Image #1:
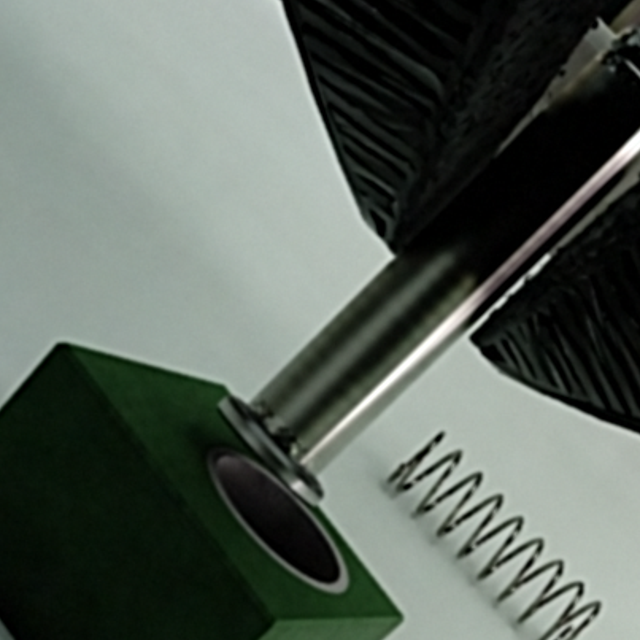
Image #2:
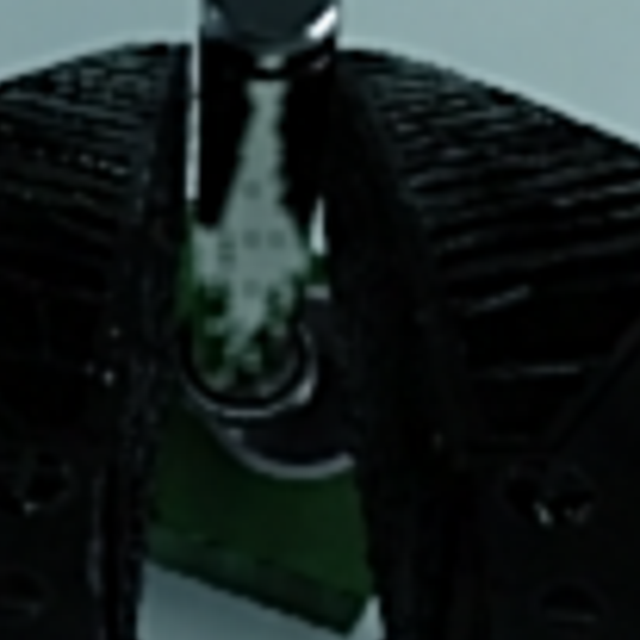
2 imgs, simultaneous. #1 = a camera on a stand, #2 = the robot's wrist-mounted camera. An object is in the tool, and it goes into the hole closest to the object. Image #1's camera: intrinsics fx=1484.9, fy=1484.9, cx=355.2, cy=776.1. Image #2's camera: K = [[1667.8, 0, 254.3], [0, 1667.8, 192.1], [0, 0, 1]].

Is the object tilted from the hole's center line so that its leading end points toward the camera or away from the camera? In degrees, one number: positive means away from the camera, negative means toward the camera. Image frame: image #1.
-12

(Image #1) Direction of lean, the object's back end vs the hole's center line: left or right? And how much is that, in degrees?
1° right
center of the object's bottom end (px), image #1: (264, 457)
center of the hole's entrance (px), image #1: (279, 519)
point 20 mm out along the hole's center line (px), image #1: (409, 391)
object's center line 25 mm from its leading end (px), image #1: (434, 291)
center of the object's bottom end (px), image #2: (243, 365)
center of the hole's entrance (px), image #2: (298, 379)
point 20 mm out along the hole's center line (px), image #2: (310, 318)
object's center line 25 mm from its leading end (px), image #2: (253, 230)
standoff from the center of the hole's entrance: 3.5 mm
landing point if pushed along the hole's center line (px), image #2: (242, 375)
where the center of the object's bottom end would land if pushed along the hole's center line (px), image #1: (242, 480)
